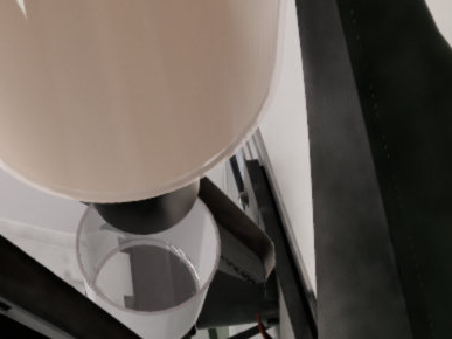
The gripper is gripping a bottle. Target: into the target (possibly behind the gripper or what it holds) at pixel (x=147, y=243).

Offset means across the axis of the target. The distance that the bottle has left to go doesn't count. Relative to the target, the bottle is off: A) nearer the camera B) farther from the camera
B
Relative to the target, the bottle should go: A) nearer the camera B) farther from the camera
A
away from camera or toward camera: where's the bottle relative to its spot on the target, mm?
away from camera, 4.6 mm
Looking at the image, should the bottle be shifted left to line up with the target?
No
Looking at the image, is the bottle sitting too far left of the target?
Yes
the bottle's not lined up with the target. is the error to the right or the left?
to the left
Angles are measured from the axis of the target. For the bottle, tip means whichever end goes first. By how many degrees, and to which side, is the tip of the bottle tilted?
5.8° to the right
